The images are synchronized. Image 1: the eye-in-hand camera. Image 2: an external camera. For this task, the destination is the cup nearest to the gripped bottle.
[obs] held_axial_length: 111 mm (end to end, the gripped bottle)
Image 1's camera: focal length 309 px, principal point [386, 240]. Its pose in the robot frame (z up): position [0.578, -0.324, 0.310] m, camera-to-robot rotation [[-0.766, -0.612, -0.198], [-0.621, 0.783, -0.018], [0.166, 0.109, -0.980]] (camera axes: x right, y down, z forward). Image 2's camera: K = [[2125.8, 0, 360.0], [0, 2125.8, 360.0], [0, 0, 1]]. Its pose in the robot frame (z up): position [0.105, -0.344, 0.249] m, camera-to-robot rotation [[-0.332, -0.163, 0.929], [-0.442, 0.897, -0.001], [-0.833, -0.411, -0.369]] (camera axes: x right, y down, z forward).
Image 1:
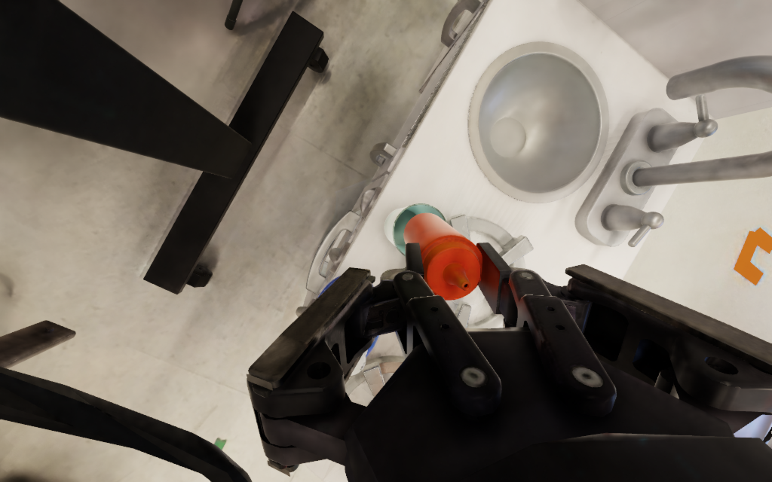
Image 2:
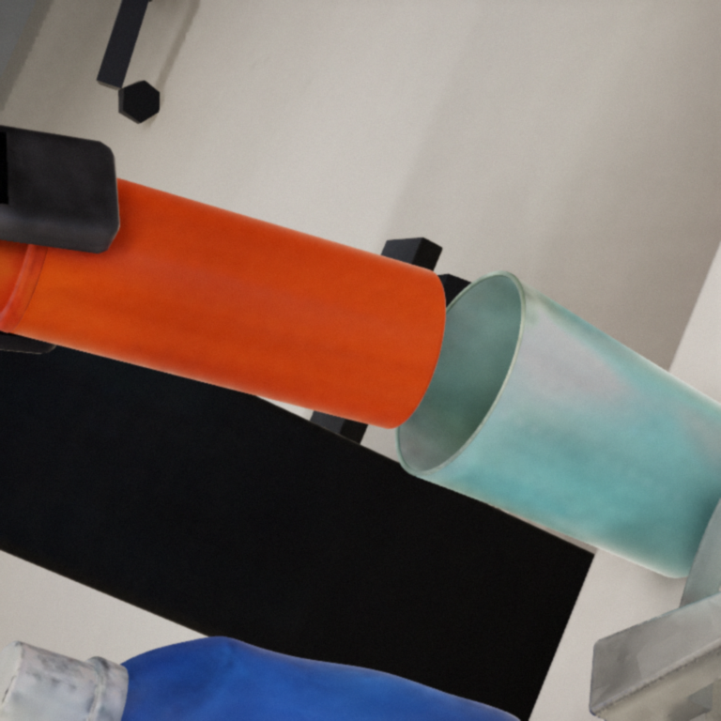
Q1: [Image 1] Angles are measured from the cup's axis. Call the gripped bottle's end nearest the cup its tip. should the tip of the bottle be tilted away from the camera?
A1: no
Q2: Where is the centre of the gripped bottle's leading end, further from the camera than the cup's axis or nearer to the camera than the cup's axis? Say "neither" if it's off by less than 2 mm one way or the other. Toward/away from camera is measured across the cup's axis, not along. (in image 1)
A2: neither
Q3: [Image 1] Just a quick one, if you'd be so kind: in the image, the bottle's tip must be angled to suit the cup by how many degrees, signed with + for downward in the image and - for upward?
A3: +9°
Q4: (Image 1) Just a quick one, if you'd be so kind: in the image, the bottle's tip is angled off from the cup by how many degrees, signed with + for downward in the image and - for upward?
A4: -9°
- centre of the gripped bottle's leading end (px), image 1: [425, 234]
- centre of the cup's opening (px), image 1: [420, 232]
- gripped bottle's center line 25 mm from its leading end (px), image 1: [430, 241]
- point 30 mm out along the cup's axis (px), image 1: [432, 235]
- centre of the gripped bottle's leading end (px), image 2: [410, 350]
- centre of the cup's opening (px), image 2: [457, 371]
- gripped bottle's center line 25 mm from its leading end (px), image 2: [299, 319]
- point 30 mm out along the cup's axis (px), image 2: [337, 311]
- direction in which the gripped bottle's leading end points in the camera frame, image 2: [0.91, 0.25, 0.34]
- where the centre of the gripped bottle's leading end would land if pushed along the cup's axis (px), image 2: [457, 373]
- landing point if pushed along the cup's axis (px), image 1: [421, 233]
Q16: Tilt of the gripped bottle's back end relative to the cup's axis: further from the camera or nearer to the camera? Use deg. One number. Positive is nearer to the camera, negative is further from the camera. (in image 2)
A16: -1
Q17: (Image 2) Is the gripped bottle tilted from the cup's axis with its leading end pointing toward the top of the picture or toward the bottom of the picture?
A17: up
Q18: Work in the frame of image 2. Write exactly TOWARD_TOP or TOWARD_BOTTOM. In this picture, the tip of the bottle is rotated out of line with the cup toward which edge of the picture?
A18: TOWARD_TOP
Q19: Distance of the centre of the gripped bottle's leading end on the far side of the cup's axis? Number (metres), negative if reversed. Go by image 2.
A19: -0.0005
